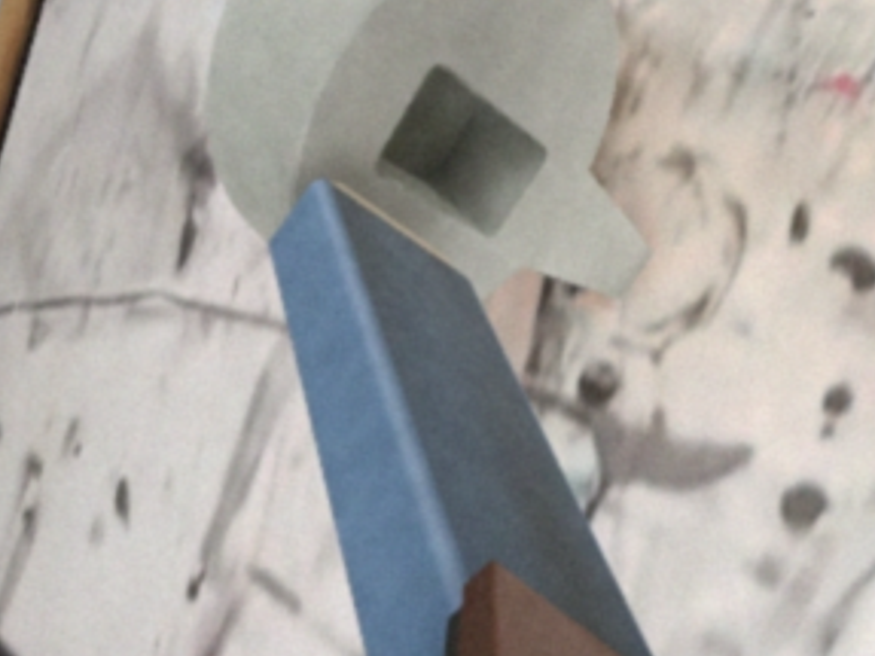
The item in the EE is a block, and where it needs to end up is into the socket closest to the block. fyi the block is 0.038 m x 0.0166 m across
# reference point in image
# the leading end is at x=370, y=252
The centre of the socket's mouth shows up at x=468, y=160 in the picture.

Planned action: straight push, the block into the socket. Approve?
No. Swing the block's rear end 12° toward the top of the picture and 20° away from the viewer, pivoting on its leading end. Shift the block 25.4 mm toward the top of the picture and 16.3 mm away from the viewer. Then slide it straight in.
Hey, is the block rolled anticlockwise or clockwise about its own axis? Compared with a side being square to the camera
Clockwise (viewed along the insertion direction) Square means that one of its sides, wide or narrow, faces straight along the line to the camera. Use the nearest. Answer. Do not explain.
anticlockwise
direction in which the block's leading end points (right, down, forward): [-0.27, -0.75, 0.61]
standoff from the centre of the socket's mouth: 8.3 mm
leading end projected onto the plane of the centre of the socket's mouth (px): x=345, y=229
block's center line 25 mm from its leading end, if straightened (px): x=449, y=329
